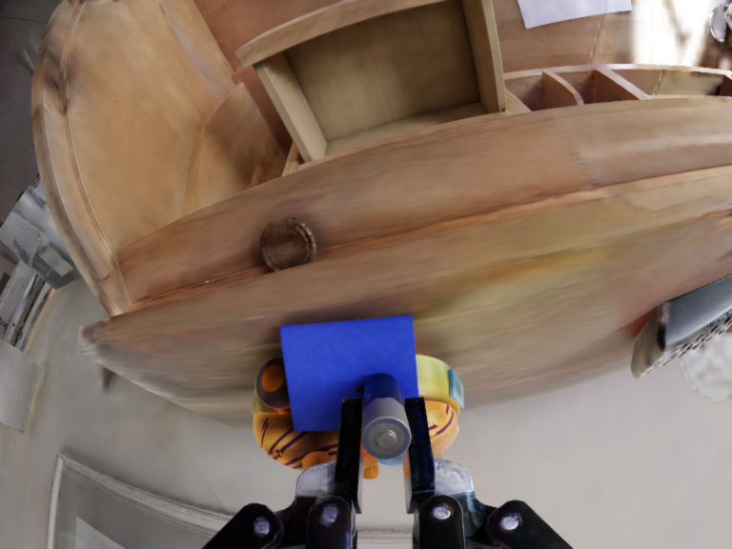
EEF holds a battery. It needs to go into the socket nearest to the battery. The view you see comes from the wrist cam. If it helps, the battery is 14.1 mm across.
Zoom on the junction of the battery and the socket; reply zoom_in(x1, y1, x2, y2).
zoom_in(330, 300, 470, 440)
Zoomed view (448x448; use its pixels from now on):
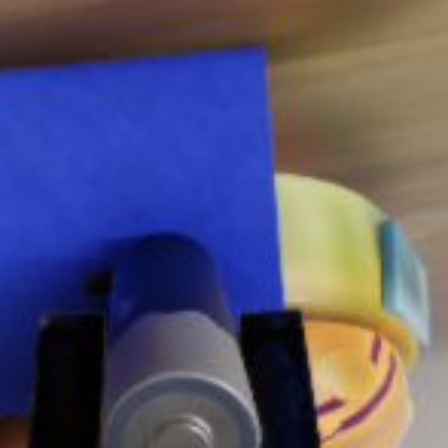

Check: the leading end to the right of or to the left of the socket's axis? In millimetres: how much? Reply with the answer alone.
0.3 mm left

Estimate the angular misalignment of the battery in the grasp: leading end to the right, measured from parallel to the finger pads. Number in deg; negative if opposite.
-0.7

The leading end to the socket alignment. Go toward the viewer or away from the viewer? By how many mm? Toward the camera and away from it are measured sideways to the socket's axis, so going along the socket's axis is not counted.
4.7 mm away

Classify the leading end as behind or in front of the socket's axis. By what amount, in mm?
4.7 mm in front

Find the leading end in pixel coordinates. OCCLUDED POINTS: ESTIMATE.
(165, 281)

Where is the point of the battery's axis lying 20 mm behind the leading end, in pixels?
(170, 332)

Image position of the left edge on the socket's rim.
(109, 312)

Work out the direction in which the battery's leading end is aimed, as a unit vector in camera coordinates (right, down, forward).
[0.02, 0.05, 1.00]

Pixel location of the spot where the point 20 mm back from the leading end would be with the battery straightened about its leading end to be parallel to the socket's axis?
(169, 335)

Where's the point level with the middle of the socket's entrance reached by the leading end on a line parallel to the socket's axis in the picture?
(165, 276)

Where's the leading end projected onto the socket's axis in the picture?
(169, 313)

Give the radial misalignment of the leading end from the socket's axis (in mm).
4.7
